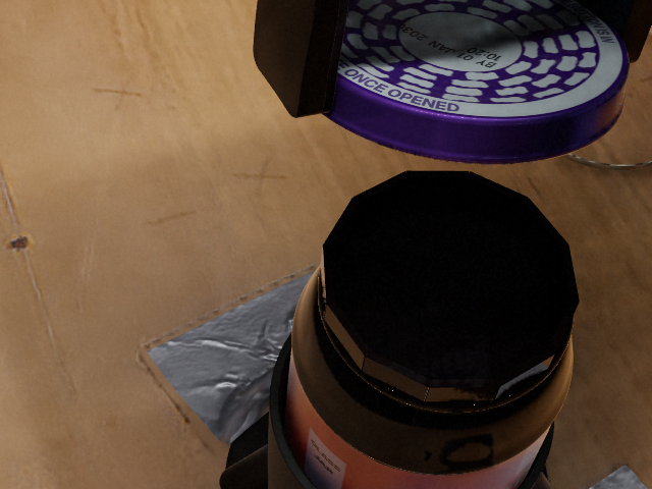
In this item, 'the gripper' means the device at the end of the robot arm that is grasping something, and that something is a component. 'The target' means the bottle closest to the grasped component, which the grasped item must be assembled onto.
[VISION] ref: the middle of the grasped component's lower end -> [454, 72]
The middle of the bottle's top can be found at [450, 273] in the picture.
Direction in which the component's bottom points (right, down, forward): [-0.08, 0.80, 0.60]
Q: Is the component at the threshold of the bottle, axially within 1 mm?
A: No
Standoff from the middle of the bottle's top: 55.6 mm
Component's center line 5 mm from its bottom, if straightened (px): [458, 55]
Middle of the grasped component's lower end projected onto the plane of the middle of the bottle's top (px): [418, 226]
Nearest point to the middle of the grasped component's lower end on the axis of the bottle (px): [494, 124]
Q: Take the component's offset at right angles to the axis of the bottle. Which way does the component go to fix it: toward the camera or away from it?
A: Toward the camera, 10.4 mm.
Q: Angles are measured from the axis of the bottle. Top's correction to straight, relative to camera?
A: 20° toward the camera.
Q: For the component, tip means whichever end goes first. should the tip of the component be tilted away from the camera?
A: yes
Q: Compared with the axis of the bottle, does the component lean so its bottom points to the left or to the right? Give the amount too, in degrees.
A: 4° right
